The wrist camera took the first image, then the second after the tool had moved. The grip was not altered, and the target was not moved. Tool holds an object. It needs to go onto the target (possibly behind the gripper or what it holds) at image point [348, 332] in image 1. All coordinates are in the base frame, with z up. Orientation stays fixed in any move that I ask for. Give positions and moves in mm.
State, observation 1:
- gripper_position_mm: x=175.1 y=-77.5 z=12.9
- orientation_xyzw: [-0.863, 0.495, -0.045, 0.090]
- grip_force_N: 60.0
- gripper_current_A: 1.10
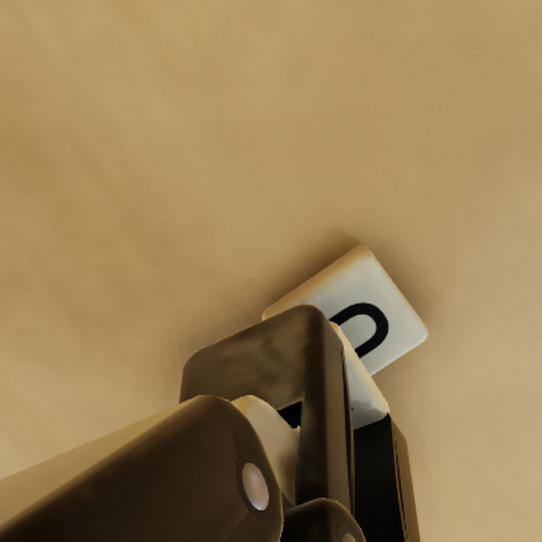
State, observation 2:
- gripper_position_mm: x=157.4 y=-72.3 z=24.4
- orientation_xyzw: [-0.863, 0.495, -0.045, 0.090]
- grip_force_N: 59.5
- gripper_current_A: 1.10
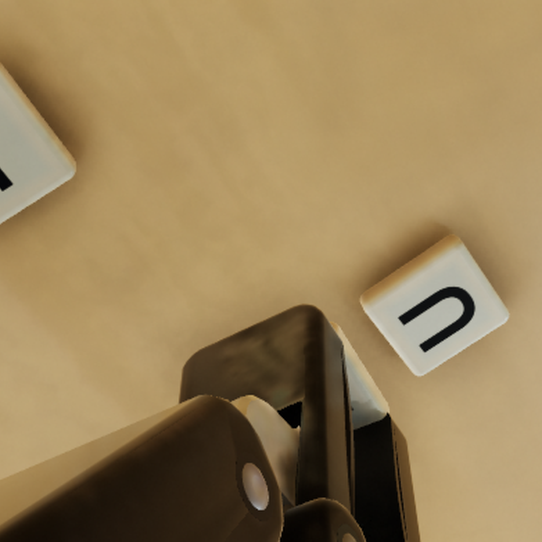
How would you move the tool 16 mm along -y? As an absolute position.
x=157.4 y=-88.3 z=24.4
